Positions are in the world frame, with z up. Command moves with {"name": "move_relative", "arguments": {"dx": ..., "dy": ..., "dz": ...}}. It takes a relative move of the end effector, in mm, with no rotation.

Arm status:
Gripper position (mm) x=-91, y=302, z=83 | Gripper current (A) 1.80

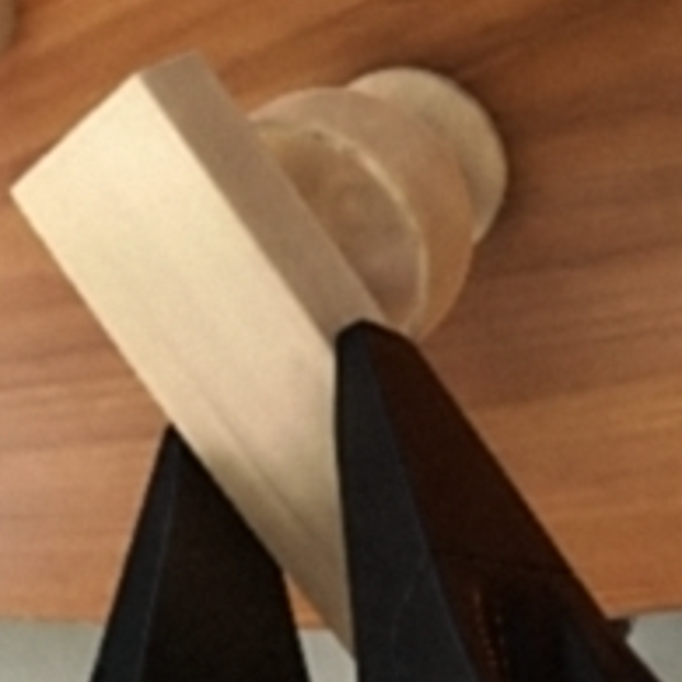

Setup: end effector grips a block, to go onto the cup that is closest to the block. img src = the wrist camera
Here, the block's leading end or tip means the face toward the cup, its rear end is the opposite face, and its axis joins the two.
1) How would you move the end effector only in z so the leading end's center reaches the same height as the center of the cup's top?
{"name": "move_relative", "arguments": {"dx": 0, "dy": 0, "dz": -19}}
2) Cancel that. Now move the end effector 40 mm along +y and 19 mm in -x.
{"name": "move_relative", "arguments": {"dx": -19, "dy": 40, "dz": 0}}
